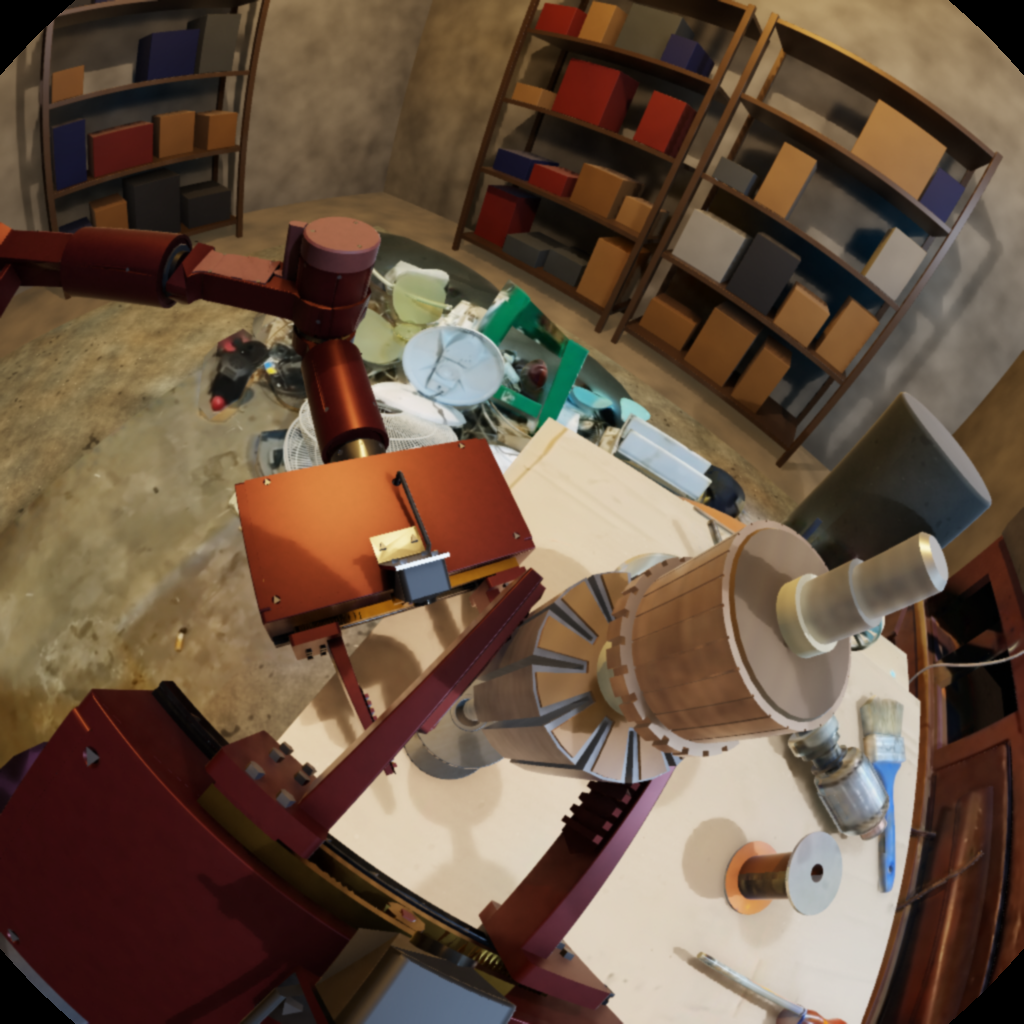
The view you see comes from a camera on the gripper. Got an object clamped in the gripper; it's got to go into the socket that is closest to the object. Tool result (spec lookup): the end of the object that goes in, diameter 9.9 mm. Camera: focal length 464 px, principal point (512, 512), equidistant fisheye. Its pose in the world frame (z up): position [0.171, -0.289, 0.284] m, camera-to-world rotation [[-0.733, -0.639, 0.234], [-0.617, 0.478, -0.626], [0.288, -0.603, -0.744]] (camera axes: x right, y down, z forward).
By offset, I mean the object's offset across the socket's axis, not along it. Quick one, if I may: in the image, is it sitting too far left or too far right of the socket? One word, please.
left

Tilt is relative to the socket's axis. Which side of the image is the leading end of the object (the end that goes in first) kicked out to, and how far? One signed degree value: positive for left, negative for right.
4°

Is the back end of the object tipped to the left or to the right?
right

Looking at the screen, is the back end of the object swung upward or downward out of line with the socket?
downward

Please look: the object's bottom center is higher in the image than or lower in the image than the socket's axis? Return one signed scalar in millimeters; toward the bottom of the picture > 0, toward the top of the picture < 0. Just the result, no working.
4

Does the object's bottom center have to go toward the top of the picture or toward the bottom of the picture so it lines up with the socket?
up

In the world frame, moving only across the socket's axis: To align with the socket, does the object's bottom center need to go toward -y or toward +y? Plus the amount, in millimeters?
5 mm -y

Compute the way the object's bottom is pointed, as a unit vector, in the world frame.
[0.17, -0.09, -0.98]

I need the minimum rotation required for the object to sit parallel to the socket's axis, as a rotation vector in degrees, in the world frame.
[5, 10, 0]
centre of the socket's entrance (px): (469, 712)
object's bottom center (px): (473, 709)
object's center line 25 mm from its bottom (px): (491, 706)
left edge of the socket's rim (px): (455, 711)
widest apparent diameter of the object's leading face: 22 px
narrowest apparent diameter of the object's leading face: 22 px
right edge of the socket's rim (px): (483, 713)
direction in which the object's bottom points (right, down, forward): [-0.35, 0.44, 0.83]
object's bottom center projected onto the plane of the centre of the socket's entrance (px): (464, 719)
